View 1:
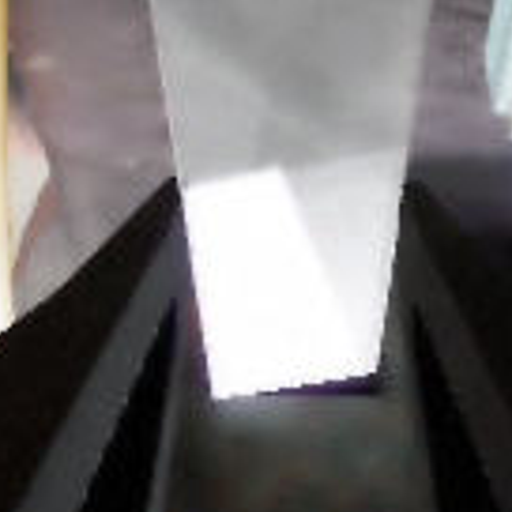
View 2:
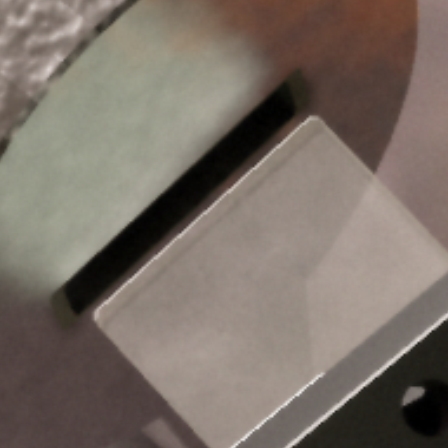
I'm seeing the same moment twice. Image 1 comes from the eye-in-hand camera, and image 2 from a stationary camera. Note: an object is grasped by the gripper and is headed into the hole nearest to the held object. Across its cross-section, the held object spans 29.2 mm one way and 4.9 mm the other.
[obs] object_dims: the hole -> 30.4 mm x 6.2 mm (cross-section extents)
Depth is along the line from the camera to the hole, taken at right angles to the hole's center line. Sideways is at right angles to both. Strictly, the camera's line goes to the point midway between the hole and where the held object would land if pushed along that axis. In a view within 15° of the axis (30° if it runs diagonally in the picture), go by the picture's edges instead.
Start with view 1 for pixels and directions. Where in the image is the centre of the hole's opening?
(294,373)
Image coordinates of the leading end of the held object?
(293,371)
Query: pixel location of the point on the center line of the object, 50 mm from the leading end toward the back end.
(293,223)
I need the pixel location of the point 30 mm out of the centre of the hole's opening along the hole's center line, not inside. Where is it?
(279,335)
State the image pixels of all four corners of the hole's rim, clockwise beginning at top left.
(213,352), (377,354), (379,394), (210,391)
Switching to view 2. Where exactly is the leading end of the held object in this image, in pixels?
(205,219)
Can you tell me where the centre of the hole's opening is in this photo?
(181,198)
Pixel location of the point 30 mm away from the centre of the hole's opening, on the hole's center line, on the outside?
(398,377)
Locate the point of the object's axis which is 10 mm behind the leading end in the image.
(273,291)
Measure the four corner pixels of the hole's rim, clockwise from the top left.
(62,287), (287,79), (297,112), (75,318)
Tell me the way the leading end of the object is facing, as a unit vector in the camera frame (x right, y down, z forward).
[-0.65, -0.70, 0.31]
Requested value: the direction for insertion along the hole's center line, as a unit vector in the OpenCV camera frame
[-0.68, -0.57, 0.47]
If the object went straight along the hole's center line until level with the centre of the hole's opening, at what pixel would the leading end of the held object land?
(179,198)
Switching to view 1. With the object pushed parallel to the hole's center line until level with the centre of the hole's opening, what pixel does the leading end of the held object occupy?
(295,374)
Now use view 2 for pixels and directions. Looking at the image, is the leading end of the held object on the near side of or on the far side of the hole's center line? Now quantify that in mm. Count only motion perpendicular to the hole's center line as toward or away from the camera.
near side, 0.3 mm
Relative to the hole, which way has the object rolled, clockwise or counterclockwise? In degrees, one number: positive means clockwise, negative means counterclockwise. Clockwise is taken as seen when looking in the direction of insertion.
-10
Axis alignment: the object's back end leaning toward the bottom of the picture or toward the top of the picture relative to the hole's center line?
down
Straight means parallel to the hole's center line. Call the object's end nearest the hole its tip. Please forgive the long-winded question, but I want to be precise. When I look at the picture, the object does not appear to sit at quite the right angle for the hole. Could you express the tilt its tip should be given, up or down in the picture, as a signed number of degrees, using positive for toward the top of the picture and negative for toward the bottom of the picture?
-7°
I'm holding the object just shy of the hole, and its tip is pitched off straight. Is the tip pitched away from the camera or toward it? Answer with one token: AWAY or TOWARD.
TOWARD
